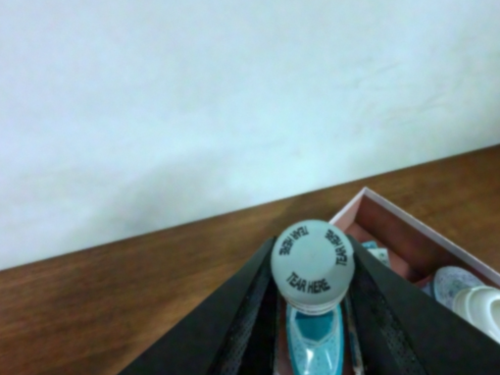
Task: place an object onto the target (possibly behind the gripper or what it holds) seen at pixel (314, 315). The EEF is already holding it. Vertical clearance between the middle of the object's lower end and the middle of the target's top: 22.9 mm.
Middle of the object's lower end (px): [313, 277]
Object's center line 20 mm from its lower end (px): [312, 265]
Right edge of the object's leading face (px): [345, 277]
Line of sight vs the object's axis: 13 degrees
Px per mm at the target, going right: 1.8
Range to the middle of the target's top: 12.6 cm
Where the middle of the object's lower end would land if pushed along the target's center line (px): [313, 286]

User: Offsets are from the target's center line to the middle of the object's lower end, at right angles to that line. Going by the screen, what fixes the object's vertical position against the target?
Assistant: Bring it lower

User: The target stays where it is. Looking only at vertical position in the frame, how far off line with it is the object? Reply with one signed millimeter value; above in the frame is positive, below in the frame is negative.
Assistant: +14.7 mm
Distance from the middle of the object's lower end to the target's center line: 0.0147 m
